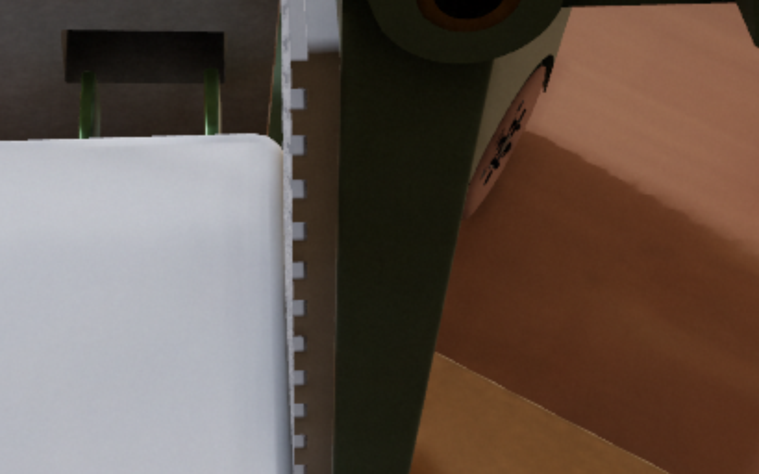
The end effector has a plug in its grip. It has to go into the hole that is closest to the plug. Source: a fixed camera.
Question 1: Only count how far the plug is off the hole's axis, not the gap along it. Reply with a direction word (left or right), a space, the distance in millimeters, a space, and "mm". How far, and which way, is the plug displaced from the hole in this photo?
right 0.8 mm

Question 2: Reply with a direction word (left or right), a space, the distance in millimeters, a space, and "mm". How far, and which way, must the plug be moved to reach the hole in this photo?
left 0.8 mm

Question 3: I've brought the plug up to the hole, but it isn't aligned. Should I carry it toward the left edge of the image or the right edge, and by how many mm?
The left edge, 0.8 mm

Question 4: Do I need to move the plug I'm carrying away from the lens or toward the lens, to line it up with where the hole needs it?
I need to move it toward the lens.

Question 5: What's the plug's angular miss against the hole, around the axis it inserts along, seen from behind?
4 degrees counterclockwise

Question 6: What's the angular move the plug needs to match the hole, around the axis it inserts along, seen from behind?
4 degrees clockwise

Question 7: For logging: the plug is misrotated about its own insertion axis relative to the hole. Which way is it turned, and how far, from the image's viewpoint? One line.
counterclockwise 4 degrees
